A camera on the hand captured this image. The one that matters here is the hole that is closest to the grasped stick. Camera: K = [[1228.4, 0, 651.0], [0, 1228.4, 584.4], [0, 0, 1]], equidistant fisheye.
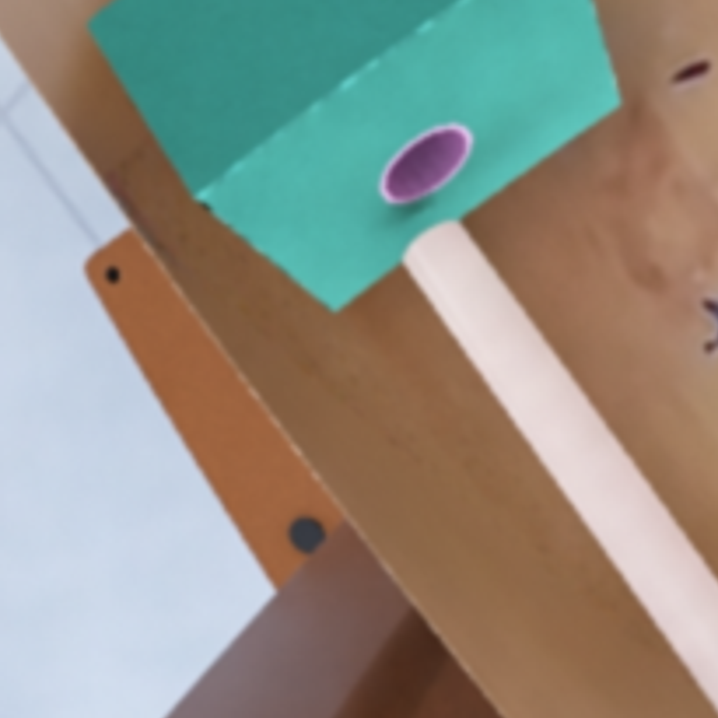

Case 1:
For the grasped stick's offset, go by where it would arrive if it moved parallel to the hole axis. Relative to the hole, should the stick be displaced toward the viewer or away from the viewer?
Toward the viewer

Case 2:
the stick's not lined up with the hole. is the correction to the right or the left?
to the right
